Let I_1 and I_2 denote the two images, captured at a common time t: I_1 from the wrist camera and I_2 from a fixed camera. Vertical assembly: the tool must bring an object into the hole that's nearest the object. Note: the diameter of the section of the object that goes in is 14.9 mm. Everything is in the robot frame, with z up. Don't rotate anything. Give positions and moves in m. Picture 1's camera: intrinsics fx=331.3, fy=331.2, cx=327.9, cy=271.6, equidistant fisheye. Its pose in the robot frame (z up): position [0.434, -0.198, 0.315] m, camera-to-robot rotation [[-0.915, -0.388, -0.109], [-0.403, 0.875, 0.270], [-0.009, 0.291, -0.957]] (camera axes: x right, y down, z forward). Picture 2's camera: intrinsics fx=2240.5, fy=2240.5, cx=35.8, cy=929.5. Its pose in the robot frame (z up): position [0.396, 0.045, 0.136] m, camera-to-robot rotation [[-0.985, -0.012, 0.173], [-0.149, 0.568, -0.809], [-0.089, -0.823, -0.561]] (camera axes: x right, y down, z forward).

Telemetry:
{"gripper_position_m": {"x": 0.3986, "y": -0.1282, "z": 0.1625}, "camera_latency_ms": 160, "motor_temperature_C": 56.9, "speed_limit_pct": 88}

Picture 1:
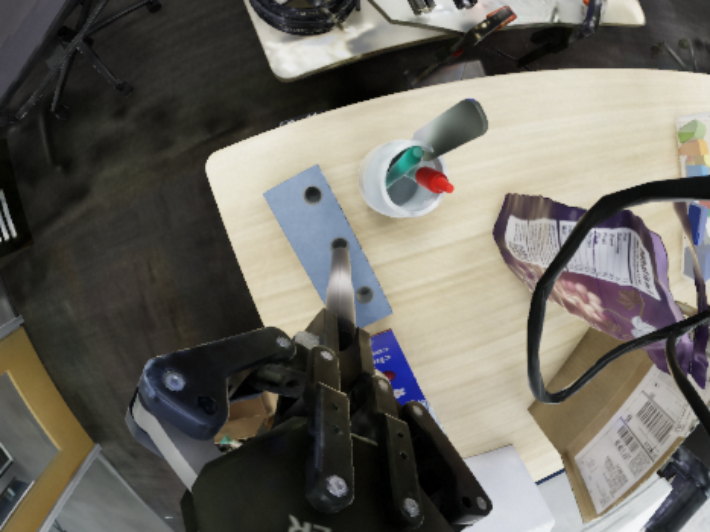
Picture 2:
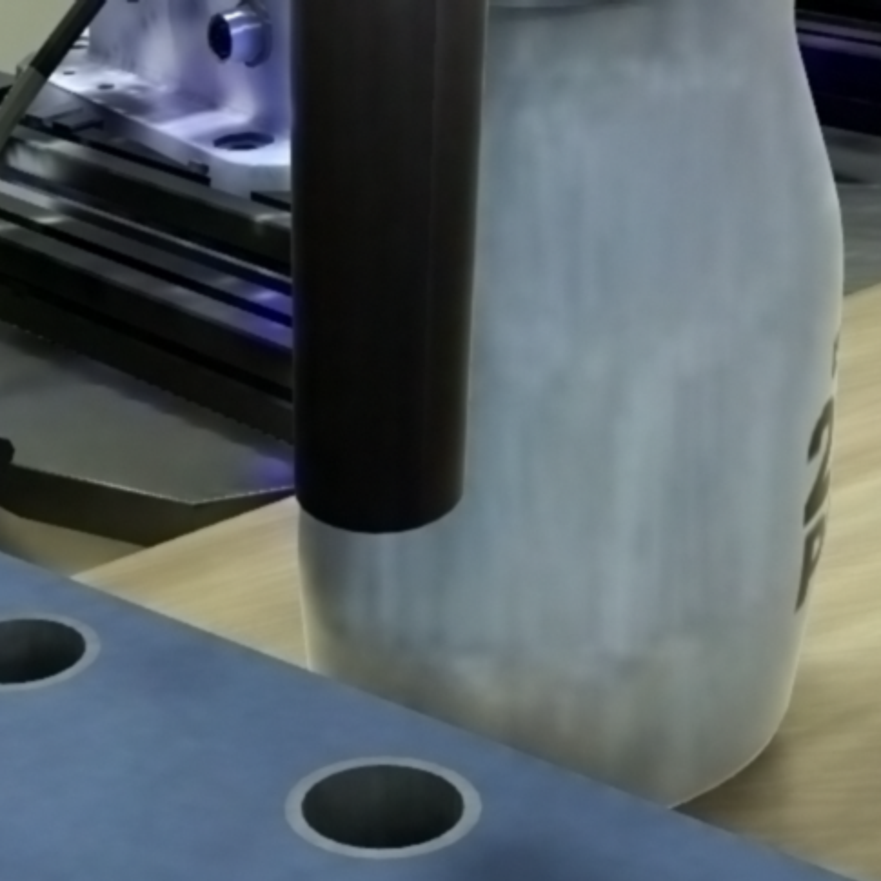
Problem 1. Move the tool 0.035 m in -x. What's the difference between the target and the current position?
{"x": -0.0350, "y": 0.0000, "z": 0.0000}
